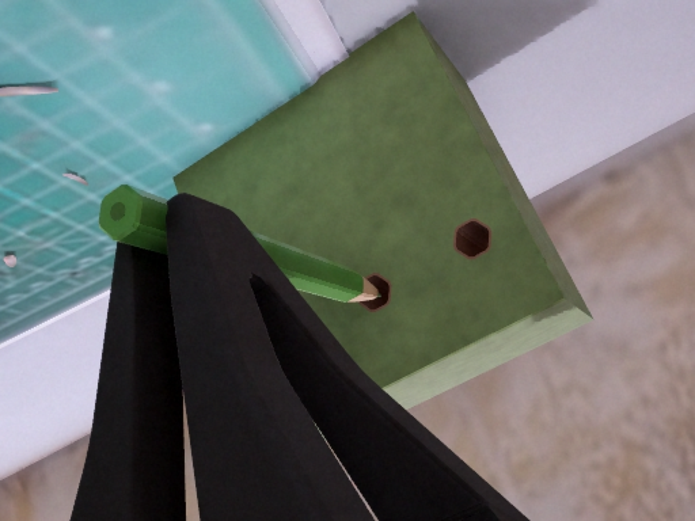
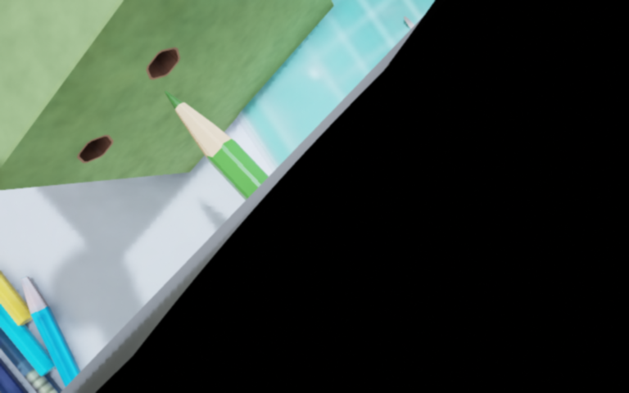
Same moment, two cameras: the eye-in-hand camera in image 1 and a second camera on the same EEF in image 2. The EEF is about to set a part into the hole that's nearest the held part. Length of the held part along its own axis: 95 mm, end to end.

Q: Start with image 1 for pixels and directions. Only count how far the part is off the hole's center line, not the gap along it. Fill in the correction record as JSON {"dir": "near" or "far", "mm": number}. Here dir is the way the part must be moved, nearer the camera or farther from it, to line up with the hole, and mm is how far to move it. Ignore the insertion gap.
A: {"dir": "far", "mm": 5.1}
